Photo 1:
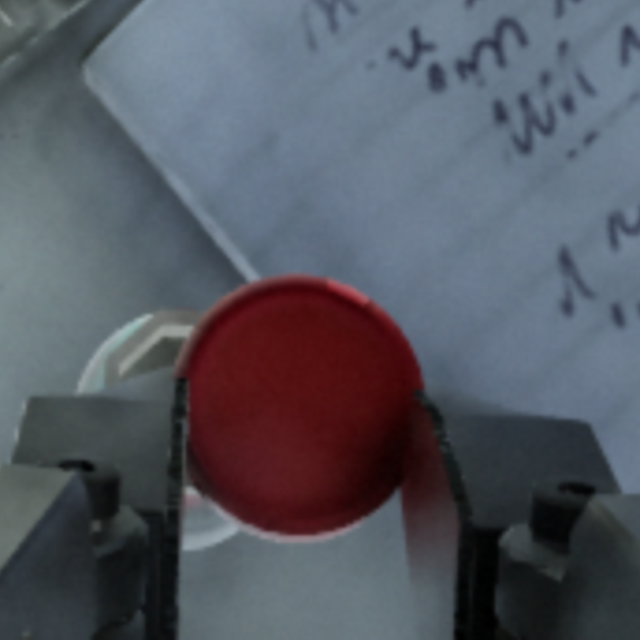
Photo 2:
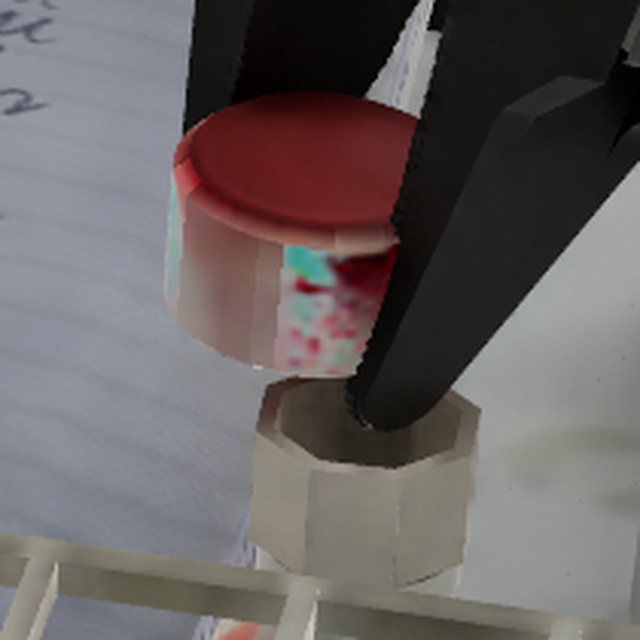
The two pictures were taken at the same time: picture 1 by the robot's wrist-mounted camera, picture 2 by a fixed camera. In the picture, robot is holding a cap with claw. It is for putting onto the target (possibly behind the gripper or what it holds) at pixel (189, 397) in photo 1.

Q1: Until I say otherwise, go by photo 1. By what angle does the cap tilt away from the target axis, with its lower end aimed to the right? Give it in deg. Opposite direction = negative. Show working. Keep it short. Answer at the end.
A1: Lower end at (293, 416)
10 mm back along its center line: (297, 405)
If it were straight, that would be at (301, 406)
The difference has a component of 4.1 px to the left
At about 11.12 px/mm, that's 4.1 / 11.12 = 0.4 mm
Its top leans asin(0.4 / 10) = 2° that way, so its lower end points to the right
=> 2

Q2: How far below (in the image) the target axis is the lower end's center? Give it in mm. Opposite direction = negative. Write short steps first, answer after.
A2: Lower end at (293, 416), target at (189, 397)
Gap along the axis ≈ 5.1 mm
Pushed straight on, it lands at (290, 421)
Its miss has a component of 24.4 px toward the bottom of the picture
Scale that way ≈ 10.65 px/mm
Offset = 24.4 / 10.65 = 2.3 mm
=> 2.3

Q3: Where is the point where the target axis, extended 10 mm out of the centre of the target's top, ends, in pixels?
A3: (192, 386)

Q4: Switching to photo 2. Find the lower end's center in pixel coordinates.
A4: (310, 303)

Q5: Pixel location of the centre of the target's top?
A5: (367, 420)

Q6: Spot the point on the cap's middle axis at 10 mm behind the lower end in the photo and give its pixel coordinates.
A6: (320, 192)

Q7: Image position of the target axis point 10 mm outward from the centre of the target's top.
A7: (376, 307)

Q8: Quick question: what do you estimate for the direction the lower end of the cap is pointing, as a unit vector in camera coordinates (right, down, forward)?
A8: [-0.03, 0.84, 0.54]

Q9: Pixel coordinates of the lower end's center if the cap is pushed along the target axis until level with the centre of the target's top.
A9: (306, 360)

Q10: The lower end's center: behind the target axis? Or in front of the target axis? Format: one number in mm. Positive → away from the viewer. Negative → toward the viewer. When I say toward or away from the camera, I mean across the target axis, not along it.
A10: 8.6

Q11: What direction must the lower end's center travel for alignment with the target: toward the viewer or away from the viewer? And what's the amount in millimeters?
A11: Toward, 8.6 mm
